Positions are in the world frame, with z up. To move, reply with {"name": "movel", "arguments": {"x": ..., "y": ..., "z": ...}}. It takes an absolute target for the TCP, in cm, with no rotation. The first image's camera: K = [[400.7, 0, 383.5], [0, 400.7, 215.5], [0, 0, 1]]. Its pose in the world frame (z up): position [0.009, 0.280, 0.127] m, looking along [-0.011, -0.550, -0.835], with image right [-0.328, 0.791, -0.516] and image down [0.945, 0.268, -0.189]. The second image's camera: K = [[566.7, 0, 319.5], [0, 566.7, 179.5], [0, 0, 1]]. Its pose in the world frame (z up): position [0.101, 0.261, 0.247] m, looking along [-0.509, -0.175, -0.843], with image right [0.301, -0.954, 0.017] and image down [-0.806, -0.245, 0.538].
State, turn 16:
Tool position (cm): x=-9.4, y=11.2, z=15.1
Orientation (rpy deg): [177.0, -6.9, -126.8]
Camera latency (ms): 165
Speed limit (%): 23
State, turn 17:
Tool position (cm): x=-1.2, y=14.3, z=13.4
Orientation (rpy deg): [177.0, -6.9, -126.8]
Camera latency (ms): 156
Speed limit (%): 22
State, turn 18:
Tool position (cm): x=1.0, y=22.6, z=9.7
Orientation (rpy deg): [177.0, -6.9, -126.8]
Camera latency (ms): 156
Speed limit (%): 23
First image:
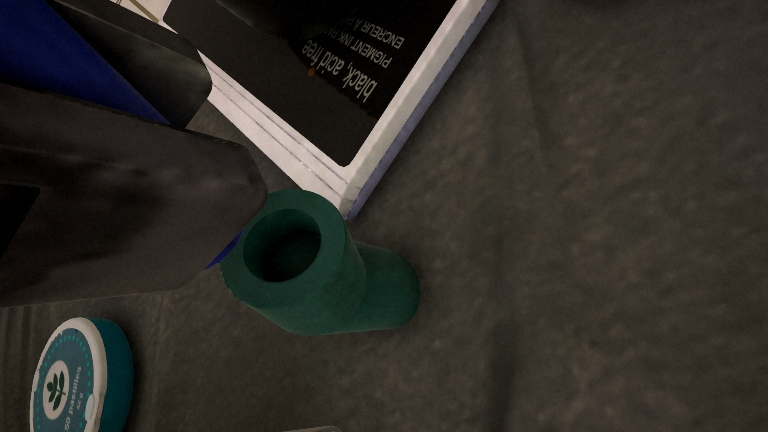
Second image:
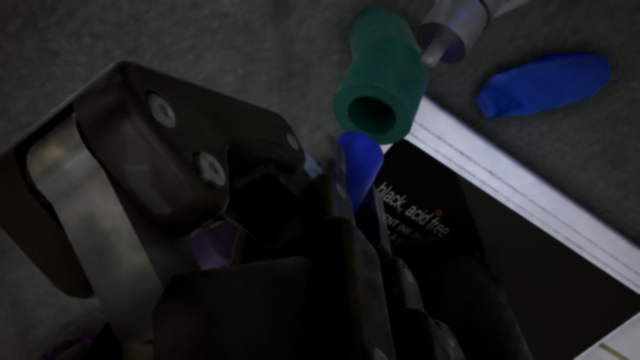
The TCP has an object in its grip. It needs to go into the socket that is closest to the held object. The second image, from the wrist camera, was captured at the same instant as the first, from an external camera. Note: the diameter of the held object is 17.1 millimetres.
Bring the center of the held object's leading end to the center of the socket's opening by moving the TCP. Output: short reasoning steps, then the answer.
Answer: Now at x=1.0, y=22.6, z=9.7
Move by x=0.2, y=-0.6, z=-2.6
x: 1.0 + 0.2 = 1.2
y: 22.6 - 0.6 = 22.0
z: 9.7 - 2.6 = 7.1
Final answer: {"name": "movel", "arguments": {"x": 1.2, "y": 22.0, "z": 7.1}}
